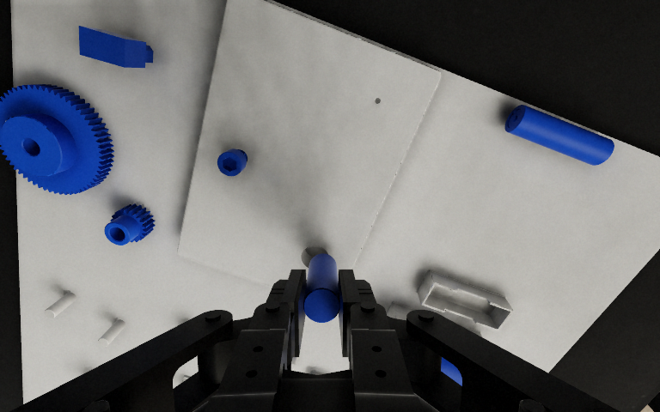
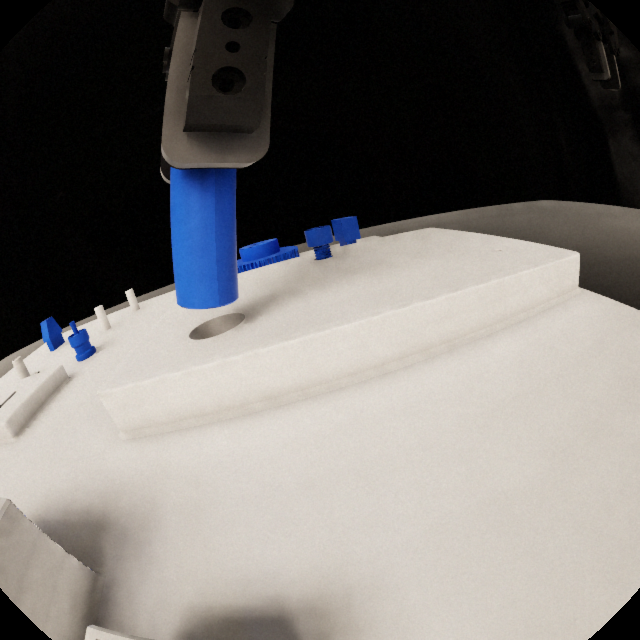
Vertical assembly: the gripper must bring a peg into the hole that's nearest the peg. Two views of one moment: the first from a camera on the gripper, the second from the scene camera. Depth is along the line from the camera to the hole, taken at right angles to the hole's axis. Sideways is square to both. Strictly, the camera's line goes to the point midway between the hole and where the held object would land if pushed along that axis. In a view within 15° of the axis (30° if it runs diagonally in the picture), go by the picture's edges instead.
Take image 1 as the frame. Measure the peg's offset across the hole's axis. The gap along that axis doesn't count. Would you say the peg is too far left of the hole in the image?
No
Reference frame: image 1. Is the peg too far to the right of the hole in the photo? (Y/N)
Y
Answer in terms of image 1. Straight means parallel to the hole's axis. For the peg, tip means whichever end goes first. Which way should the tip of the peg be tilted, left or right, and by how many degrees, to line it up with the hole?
Right, 2 degrees
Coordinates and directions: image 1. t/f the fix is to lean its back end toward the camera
false
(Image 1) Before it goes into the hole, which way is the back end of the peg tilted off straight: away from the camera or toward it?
The back end is tilted 14° toward the camera.
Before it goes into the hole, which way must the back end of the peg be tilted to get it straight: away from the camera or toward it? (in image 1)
The back end must be tilted 14° away from the camera.
